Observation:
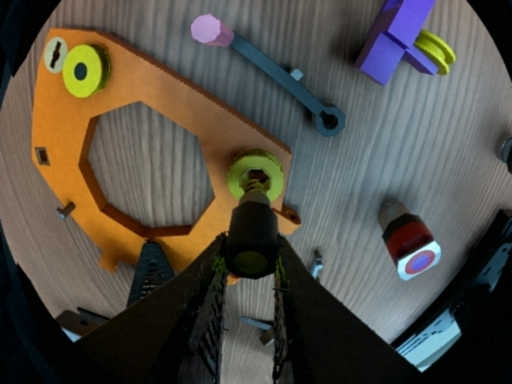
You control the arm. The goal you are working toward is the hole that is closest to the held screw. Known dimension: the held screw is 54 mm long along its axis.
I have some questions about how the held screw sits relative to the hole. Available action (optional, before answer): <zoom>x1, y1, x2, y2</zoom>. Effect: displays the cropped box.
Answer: <zoom>200, 110, 320, 230</zoom>
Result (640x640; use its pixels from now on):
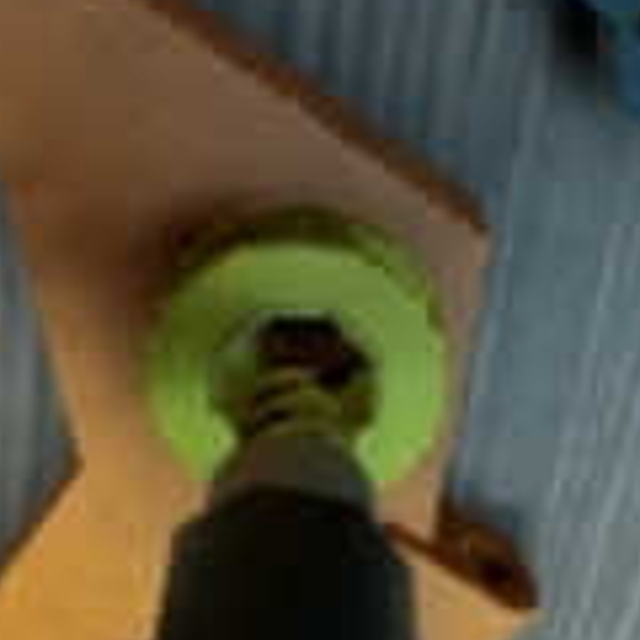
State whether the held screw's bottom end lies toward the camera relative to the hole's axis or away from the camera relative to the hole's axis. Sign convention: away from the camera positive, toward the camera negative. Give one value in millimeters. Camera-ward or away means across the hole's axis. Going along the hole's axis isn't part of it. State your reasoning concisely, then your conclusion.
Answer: Leading end at (297, 415), hole at (294, 386)
Gap along the axis ≈ 11.6 mm
Pushed straight in, it lands at (301, 362)
Its miss has a component of 25.0 px toward the camera
Scale that way ≈ 7.9 px/mm
Offset = 25.0 / 7.9 = 3.2 mm
So: -3.2
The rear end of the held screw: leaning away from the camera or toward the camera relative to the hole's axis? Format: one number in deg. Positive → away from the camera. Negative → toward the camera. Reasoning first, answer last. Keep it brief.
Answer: Leading end at (297, 415)
30 mm back along its center line: (284, 603)
If it were straight, that would be at (281, 599)
The difference has a component of 4.2 px away from the camera
At about 9.29 px/mm, that's 4.2 / 9.29 = 0.5 mm
Its rear end leans asin(0.5 / 30) = 1° that way, so its leading end points toward the camera
So: 1
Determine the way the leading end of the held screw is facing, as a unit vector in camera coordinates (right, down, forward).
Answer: [0.03, -0.54, 0.84]
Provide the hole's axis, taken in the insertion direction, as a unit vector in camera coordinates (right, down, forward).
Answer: [0.04, -0.52, 0.85]
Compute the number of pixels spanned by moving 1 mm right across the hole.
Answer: 9.0
